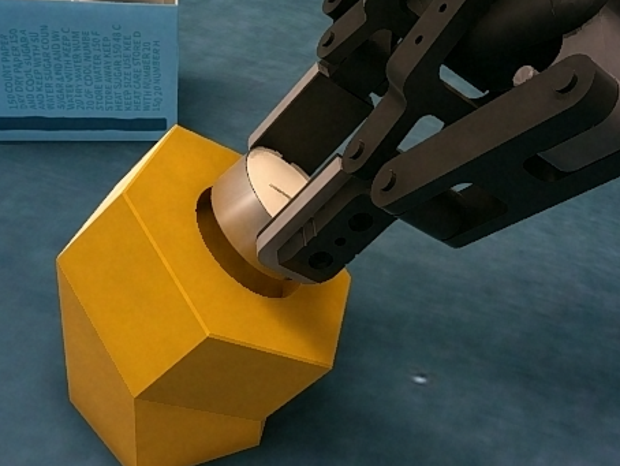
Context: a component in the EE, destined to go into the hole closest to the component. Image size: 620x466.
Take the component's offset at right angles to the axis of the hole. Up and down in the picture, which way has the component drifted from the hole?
Up
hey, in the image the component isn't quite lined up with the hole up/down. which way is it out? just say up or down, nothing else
up
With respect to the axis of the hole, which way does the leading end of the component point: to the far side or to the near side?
Near side
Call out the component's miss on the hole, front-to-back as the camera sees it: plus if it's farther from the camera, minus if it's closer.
+2.7 mm
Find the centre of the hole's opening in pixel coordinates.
(251, 239)
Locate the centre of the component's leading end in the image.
(258, 227)
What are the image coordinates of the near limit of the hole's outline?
(221, 266)
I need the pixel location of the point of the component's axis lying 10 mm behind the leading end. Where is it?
(281, 208)
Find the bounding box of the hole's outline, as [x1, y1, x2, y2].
[195, 185, 302, 298]
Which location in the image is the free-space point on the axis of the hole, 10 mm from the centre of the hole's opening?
(273, 220)
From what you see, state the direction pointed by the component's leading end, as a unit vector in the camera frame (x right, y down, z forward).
[-0.73, 0.60, 0.33]
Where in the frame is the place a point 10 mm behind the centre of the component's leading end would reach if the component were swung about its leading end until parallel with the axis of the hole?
(280, 207)
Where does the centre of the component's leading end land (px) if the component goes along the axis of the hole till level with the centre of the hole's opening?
(252, 233)
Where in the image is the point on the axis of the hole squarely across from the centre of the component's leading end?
(257, 233)
